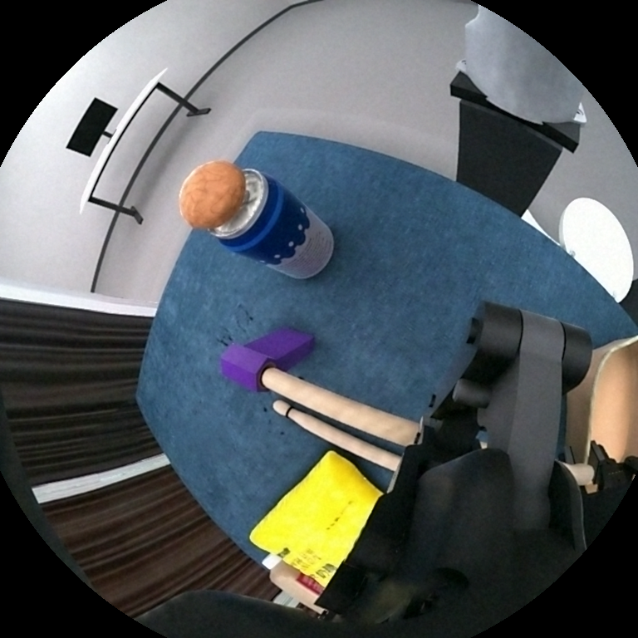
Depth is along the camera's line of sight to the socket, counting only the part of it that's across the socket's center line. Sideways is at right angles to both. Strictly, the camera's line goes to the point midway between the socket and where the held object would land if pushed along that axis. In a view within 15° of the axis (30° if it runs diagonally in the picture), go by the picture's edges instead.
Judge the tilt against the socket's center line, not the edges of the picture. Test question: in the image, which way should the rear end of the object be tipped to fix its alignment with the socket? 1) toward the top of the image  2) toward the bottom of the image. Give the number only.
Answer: 1
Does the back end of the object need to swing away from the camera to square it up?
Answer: Yes
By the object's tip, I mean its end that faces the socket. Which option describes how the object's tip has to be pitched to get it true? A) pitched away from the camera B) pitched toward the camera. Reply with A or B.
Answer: B
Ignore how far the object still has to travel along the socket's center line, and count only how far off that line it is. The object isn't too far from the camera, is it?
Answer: No, it isn't.
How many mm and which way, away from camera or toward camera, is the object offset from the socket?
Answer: 4.1 mm toward the camera.
